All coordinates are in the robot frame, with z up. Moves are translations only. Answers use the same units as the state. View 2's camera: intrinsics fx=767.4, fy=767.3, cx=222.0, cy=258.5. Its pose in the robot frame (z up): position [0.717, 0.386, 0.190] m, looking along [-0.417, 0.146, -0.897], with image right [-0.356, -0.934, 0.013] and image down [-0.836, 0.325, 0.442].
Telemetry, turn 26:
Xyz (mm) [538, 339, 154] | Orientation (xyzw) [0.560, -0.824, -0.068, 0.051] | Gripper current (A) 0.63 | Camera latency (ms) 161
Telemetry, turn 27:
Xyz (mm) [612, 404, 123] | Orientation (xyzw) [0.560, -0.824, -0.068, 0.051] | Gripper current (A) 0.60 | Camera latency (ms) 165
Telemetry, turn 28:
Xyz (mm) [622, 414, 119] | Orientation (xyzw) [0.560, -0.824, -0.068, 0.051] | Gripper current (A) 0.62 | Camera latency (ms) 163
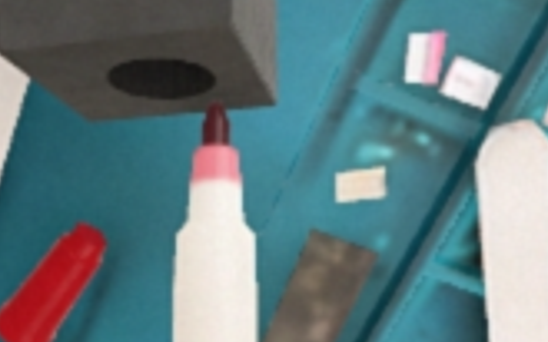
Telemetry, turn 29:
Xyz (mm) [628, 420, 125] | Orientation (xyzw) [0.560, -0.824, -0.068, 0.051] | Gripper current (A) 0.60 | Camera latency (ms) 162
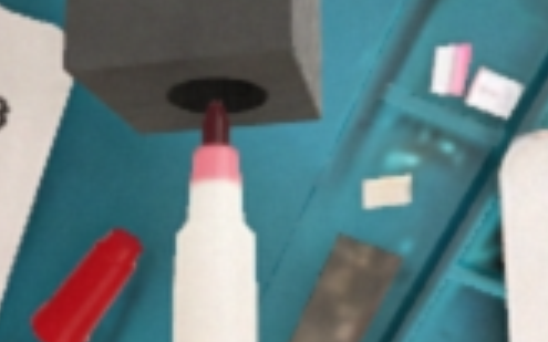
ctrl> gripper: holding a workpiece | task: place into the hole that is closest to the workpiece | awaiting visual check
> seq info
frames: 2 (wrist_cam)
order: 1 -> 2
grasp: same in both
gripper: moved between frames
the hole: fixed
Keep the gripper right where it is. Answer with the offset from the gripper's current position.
[0, 0, 0]

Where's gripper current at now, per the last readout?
0.60 A

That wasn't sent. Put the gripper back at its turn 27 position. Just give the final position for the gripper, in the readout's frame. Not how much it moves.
[612, 404, 123]
